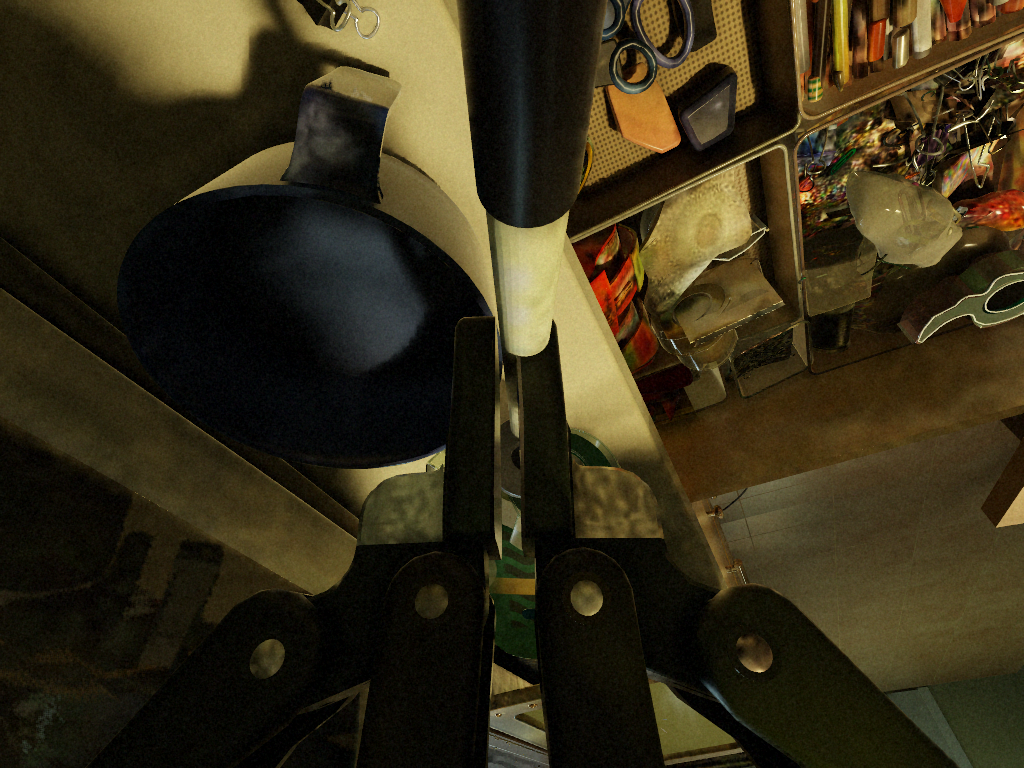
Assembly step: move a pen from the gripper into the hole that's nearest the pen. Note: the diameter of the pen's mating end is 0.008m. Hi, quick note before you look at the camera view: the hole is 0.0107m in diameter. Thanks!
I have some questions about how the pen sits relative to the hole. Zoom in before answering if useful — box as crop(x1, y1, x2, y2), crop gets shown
crop(470, 360, 600, 490)
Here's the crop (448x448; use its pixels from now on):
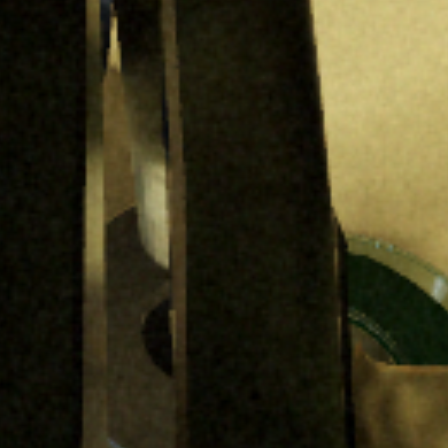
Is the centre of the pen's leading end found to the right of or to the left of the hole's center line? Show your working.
Leading end at (182,230), hole at (197,328)
Gap along the axis ≈ 7.5 mm
Pushed straight in, it lands at (179,242)
Its miss has a component of 16.6 px to the left
Scale that way ≈ 10.3 px/mm
Offset = 16.6 / 10.3 = 1.6 mm
Final answer: left
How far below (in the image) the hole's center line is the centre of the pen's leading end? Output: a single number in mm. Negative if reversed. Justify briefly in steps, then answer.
Leading end at (182,230), hole at (197,328)
Gap along the axis ≈ 7.5 mm
Pushed straight in, it lands at (179,242)
Its miss has a component of 85.9 px toward the top of the picture
Scale that way ≈ 10.31 px/mm
Offset = 85.9 / 10.31 = 8.3 mm
Final answer: -8.3
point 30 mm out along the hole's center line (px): (213,292)
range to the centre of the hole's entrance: 16.4 cm
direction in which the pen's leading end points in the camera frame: [0.02, 0.27, 0.96]
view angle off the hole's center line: 6°
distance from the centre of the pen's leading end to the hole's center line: 8.5 mm
